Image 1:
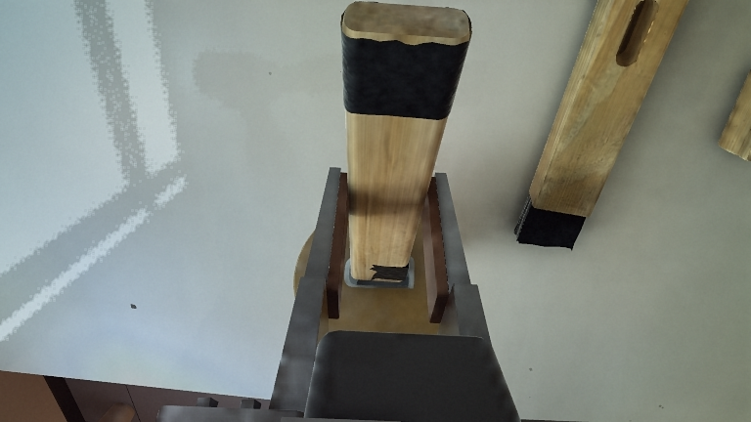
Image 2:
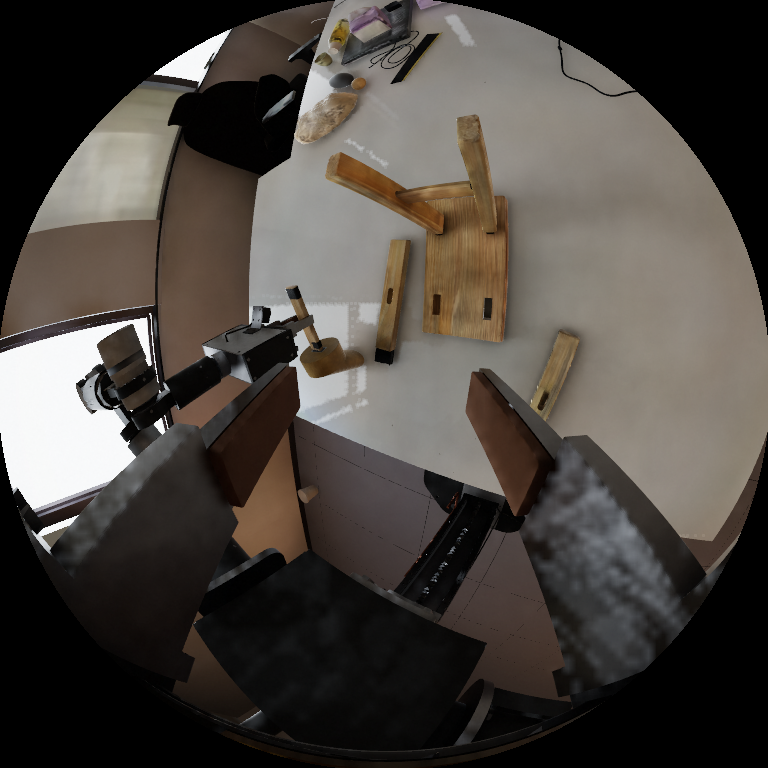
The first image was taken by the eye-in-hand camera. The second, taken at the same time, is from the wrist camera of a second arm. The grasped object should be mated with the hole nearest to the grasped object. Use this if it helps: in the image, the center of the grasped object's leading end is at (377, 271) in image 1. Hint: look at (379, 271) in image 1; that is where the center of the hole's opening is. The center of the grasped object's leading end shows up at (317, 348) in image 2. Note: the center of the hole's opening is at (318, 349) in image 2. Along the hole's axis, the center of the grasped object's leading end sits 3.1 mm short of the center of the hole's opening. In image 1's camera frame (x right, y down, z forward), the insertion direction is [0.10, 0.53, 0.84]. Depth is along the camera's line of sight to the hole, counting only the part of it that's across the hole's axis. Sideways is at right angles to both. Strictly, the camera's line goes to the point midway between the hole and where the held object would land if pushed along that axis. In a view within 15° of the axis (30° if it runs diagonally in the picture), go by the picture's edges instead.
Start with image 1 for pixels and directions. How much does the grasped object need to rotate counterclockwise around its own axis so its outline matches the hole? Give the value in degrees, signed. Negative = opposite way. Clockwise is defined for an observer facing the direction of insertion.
0

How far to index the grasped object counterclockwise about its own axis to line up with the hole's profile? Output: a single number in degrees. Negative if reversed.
0

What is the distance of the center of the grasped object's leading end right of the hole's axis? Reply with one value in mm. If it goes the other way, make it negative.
-1

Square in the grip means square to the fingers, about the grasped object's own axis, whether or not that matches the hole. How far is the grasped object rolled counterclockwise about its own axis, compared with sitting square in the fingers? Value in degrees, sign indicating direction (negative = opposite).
-1

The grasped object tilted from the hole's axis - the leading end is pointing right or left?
left

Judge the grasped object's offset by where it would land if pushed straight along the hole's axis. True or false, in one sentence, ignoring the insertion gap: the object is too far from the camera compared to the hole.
False, it is not too far from the camera.

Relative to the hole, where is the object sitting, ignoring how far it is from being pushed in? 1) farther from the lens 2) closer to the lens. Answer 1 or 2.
2

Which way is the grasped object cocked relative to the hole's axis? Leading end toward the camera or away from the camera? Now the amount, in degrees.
4° away

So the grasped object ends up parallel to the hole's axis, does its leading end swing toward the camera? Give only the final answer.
yes
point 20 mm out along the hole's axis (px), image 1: (374, 253)
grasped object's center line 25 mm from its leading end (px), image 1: (380, 250)
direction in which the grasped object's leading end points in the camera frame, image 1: [-0.04, 0.50, 0.87]
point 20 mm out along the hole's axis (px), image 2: (314, 341)
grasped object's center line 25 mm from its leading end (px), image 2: (312, 338)
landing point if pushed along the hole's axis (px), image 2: (318, 350)
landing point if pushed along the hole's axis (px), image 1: (378, 274)
